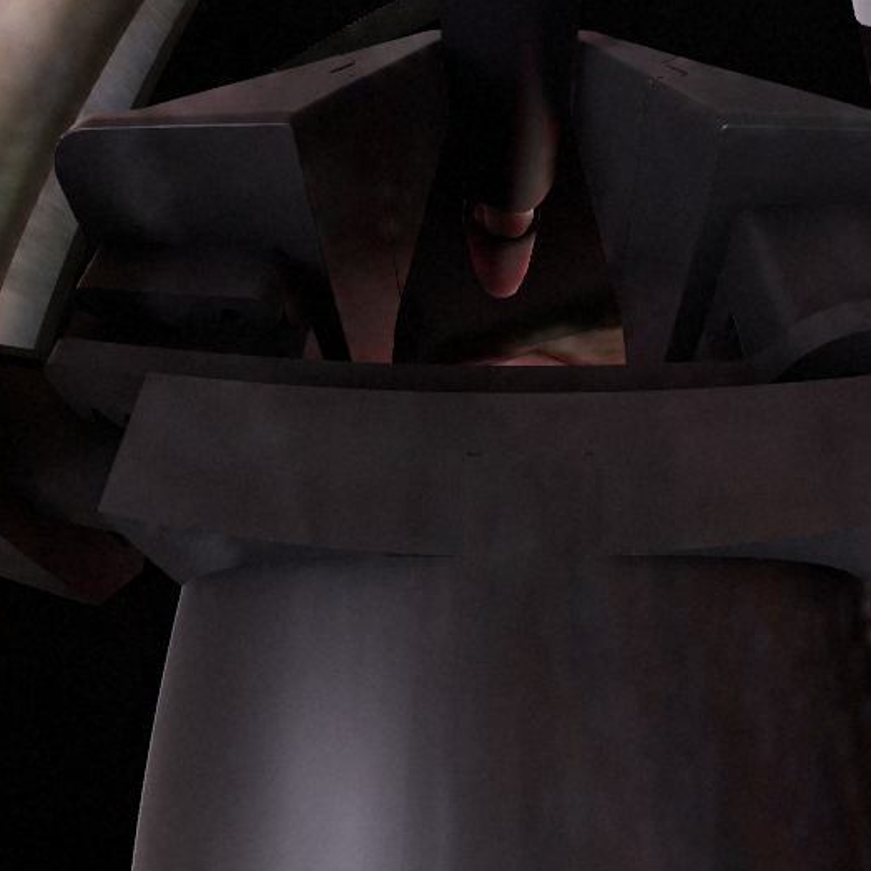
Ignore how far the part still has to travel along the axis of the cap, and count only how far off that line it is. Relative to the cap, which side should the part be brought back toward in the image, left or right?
Left
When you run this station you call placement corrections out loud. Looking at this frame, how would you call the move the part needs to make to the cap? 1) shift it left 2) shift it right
1
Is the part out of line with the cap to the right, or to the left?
right
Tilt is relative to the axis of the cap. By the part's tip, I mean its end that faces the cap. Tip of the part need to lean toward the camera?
Yes
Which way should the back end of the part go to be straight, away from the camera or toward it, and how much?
Away from the camera, 5.5 degrees.
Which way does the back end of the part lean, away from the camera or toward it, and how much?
Toward the camera, 5.5 degrees.
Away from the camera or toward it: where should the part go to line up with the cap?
Away from it
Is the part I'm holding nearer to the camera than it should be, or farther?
It's nearer than it should be.
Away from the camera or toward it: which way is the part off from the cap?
toward
